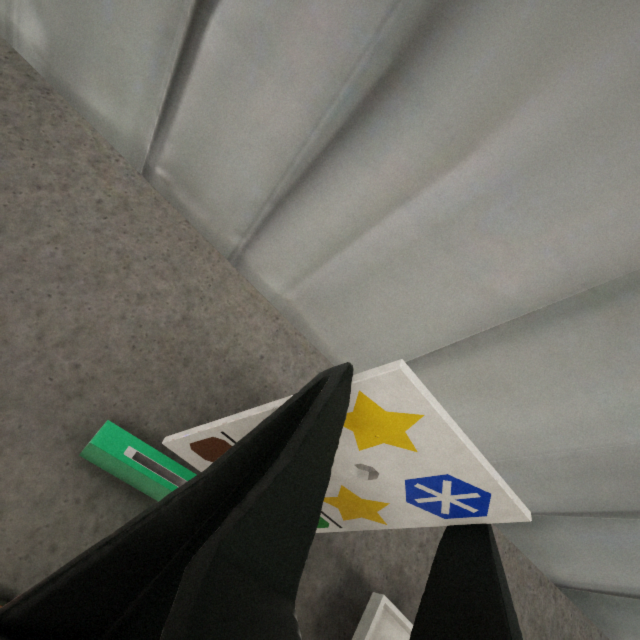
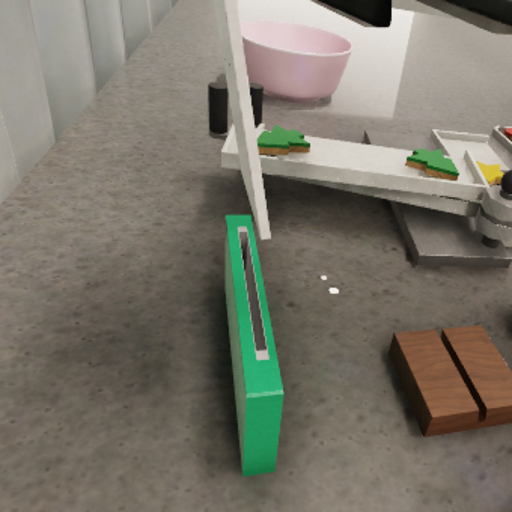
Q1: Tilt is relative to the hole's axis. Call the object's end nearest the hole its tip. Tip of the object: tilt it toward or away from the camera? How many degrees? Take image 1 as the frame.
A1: Away, 15°
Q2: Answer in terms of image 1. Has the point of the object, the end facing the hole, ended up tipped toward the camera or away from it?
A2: Toward the camera
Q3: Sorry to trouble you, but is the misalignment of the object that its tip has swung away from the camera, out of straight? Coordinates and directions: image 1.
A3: No
